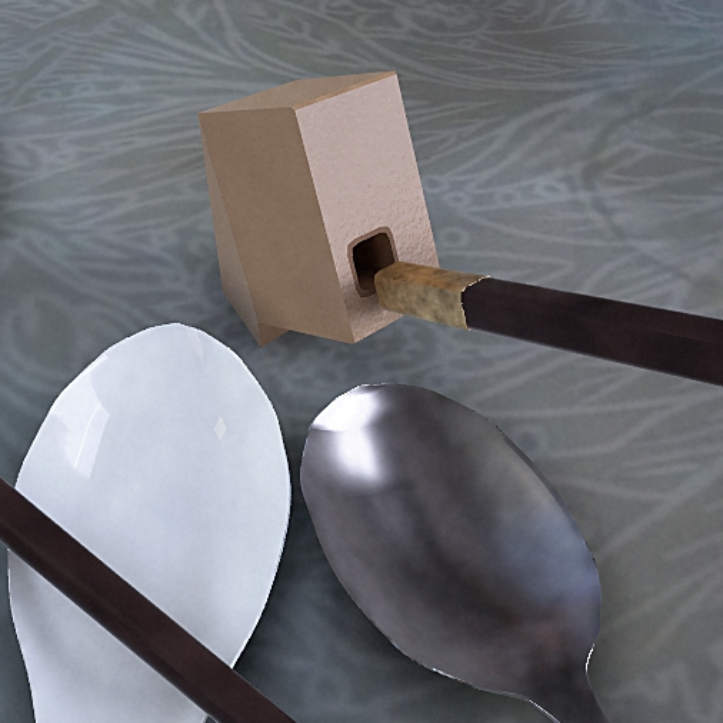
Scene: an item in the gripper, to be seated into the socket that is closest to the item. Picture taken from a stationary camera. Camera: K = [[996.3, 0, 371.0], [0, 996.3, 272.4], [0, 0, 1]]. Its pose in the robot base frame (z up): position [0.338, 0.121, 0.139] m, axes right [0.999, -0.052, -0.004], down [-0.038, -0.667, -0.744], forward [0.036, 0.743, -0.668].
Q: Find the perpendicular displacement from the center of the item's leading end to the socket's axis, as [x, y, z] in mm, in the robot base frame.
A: [-1.2, 1.4, 3.8]
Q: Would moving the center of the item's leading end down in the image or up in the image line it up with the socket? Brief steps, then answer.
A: Leading end at (389, 284), socket at (374, 261)
Gap along the axis ≈ 1.8 mm
Pushed straight in, it lands at (381, 283)
Its miss has a component of 20.8 px down in the image
Scale that way ≈ 5.93 px/mm
Offset = 20.8 / 5.93 = 3.5 mm
Final answer: up
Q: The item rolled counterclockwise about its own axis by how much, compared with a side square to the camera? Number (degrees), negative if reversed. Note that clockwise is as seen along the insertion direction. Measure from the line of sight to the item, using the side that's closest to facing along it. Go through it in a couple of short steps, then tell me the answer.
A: Across its leading end, its midline runs from (384, 265) to (393, 303)
Square to the camera, that would run from (393, 264) to (384, 305)
So it's rolled about 32° counterclockwise
Final answer: 32
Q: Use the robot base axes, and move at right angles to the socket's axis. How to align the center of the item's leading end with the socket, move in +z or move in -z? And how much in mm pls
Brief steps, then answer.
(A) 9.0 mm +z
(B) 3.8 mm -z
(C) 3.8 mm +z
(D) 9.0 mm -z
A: Move down in the image ≈ -3.5 mm, along [-0.17, -0.65, -0.74]
Move away from the camera ≈ -2.3 mm, along [0.77, 0.38, -0.51]
z: -3.5 × -0.74 + -2.3 × -0.51 = 3.8 mm
Final answer: C
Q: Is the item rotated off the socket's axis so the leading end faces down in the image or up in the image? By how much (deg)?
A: 2 degrees up
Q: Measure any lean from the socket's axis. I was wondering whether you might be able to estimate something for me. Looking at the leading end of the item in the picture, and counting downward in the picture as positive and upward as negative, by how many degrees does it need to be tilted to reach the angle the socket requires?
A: +2°
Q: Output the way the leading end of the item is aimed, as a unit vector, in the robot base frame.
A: [-0.57, 0.69, -0.43]
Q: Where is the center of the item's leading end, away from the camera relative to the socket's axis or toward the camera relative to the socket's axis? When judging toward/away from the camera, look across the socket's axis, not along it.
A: away
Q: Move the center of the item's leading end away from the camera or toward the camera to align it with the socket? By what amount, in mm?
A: 2.3 mm toward
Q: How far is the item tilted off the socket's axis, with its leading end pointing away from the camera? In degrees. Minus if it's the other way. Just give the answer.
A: 2
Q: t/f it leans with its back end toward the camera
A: true
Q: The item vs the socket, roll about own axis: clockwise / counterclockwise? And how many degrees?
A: 1 degree counterclockwise
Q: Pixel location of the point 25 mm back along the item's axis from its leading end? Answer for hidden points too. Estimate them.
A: (493, 306)
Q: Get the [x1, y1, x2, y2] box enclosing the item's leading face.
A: [368, 257, 409, 312]
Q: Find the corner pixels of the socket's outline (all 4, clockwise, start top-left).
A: (349, 246), (387, 229), (398, 275), (361, 294)
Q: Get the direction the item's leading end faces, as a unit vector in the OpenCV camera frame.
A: [-0.61, -0.12, 0.79]
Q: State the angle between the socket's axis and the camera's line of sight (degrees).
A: 41
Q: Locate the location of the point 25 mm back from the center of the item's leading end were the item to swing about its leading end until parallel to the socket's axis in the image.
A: (499, 301)
